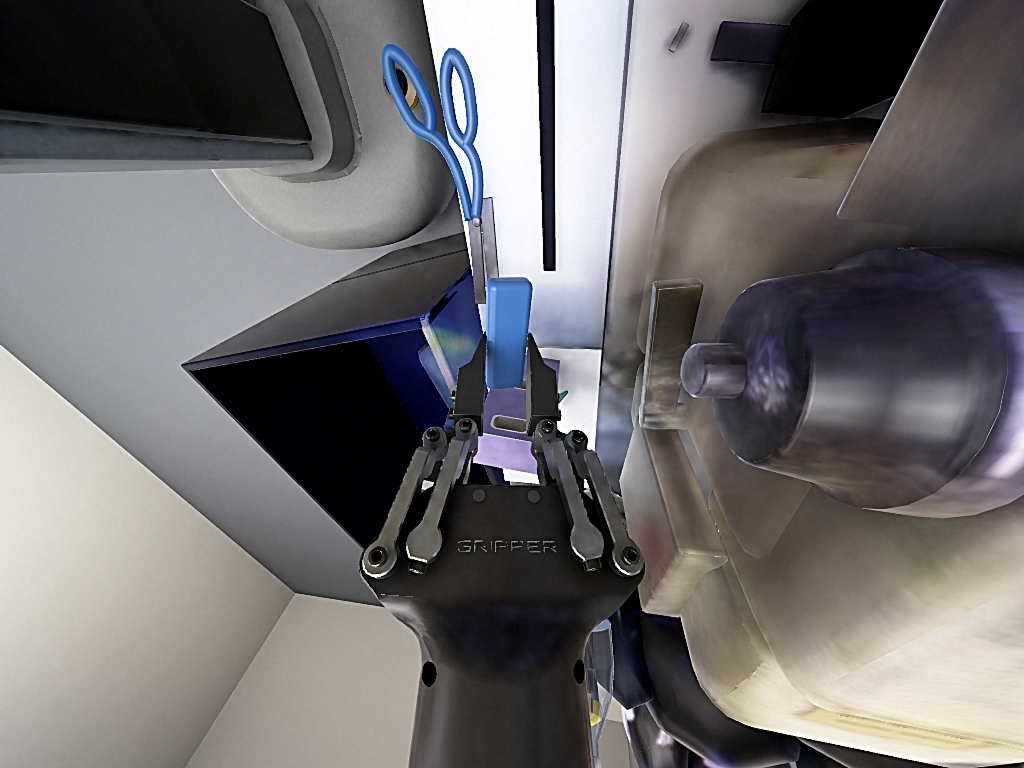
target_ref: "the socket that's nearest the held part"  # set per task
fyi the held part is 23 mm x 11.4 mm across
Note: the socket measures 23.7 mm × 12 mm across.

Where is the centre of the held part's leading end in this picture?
(504, 385)
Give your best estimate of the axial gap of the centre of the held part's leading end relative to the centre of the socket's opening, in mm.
33.2 mm
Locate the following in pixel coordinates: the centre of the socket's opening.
(510, 423)
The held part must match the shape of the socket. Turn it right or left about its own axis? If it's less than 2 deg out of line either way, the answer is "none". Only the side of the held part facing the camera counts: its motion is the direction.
left
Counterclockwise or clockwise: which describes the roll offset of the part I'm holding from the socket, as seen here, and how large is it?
Counterclockwise, 24°.
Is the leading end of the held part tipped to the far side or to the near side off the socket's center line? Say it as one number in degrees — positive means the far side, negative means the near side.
2
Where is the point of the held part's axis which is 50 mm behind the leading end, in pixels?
(508, 312)
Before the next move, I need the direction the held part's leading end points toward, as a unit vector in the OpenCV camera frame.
[-0.06, 0.78, 0.63]
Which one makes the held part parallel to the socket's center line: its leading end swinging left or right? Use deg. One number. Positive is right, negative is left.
-1
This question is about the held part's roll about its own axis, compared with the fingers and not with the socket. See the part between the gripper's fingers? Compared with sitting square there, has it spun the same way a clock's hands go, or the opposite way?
It has spun the opposite way to a clock's hands, by 13°.
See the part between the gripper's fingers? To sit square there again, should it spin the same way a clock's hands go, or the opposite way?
It should spin the same way as a clock's hands, by 13°.
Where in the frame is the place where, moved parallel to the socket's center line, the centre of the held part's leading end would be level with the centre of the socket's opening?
(500, 423)
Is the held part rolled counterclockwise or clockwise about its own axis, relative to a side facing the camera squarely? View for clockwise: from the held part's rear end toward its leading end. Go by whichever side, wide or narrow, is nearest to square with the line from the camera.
counterclockwise
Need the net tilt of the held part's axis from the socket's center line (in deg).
2 deg
